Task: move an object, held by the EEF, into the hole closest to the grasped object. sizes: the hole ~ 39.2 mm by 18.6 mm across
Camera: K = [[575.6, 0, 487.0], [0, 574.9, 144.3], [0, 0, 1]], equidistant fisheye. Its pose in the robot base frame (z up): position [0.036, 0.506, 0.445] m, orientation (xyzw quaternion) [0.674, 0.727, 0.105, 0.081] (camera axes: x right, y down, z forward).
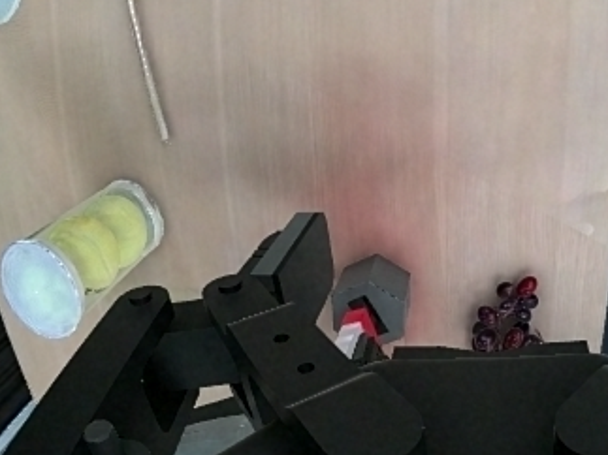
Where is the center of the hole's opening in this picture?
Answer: (368, 317)
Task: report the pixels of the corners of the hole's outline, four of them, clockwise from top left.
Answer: (346, 302), (365, 294), (389, 331), (370, 339)
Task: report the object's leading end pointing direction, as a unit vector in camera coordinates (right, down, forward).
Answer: [0.00, -0.20, 0.98]
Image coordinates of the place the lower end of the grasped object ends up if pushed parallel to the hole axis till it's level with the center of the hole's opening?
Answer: (367, 320)
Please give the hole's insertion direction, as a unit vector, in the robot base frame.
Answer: [0.00, 0.00, -1.00]
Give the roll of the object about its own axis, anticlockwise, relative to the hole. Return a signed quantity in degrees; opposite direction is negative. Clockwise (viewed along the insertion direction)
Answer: -8
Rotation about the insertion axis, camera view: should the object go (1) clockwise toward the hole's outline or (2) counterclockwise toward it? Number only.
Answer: 2
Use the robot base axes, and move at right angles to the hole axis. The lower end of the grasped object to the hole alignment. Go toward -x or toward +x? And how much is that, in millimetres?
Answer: 2.9 mm -x
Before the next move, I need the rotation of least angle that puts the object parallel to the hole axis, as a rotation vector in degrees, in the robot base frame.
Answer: [-2, 4, 0]
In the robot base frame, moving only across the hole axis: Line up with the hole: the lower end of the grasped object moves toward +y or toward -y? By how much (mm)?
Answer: 0.4 mm +y
